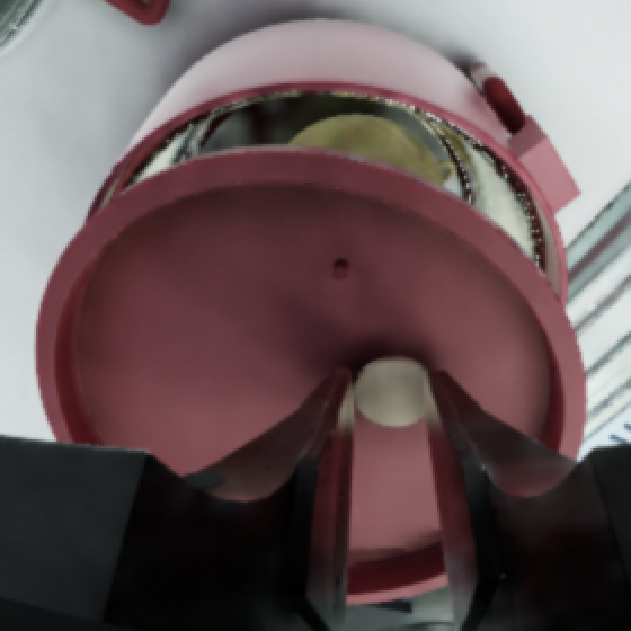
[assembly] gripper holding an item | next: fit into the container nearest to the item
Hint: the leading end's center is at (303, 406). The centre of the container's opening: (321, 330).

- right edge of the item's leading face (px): (542, 420)
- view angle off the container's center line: 41 deg
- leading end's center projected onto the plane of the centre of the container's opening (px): (305, 359)
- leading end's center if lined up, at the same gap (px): (320, 378)

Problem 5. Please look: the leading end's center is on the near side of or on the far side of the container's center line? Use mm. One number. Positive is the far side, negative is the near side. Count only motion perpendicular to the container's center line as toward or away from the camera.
+11.5

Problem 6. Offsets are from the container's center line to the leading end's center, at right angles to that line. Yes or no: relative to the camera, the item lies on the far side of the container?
Yes

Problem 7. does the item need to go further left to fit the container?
no

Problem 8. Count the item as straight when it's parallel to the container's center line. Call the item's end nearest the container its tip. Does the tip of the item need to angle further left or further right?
Further left

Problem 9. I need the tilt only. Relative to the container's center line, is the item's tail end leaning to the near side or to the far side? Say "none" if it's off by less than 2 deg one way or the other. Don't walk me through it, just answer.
near side

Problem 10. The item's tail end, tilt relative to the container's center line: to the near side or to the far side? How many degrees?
11 deg to the near side
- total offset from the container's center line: 12.3 mm
